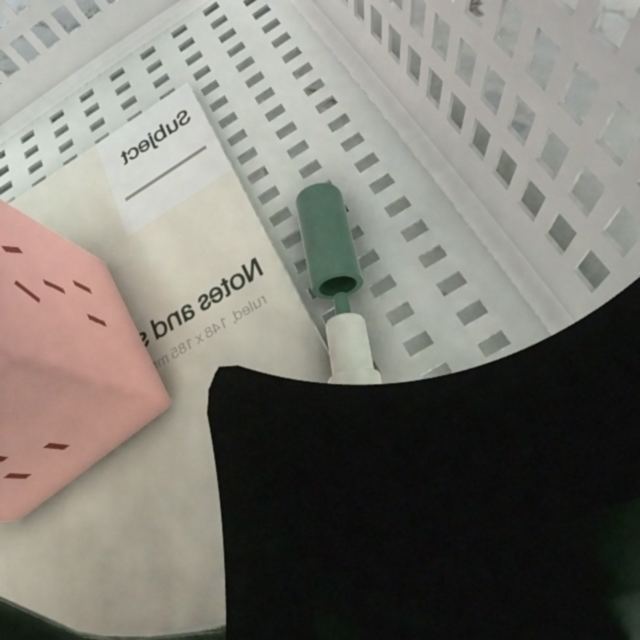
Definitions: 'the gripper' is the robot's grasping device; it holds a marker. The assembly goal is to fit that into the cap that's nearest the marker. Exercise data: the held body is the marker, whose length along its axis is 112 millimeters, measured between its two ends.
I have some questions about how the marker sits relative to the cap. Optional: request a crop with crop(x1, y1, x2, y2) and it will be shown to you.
crop(250, 240, 430, 420)
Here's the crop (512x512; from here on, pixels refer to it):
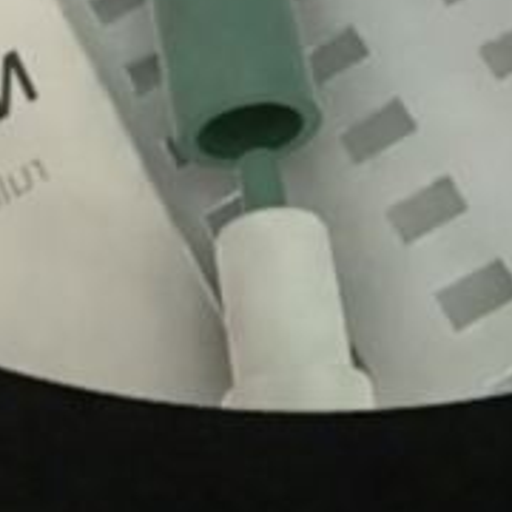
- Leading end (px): (256, 152)
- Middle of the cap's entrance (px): (249, 131)
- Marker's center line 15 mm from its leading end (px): (281, 303)
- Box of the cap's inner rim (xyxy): [195, 102, 303, 159]
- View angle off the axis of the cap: 62 degrees
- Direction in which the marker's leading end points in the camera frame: [-0.12, -0.88, 0.46]
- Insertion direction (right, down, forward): [-0.17, -0.89, 0.42]
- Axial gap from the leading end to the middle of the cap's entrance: 0.003 m
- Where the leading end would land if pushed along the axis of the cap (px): (249, 119)
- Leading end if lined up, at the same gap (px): (257, 164)
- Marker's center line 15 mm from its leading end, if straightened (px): (290, 304)

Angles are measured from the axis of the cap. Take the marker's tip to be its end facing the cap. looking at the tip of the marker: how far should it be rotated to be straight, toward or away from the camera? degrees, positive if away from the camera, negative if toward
-3°

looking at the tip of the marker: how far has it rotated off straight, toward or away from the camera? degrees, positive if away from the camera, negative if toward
+3°

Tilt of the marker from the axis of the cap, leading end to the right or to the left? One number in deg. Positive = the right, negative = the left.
3

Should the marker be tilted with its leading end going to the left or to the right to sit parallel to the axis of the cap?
Left

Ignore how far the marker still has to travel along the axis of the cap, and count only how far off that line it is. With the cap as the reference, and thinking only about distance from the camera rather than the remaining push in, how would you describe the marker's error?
Closer to the camera than the target

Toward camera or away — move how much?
2 mm away from the camera.
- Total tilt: 4 degrees
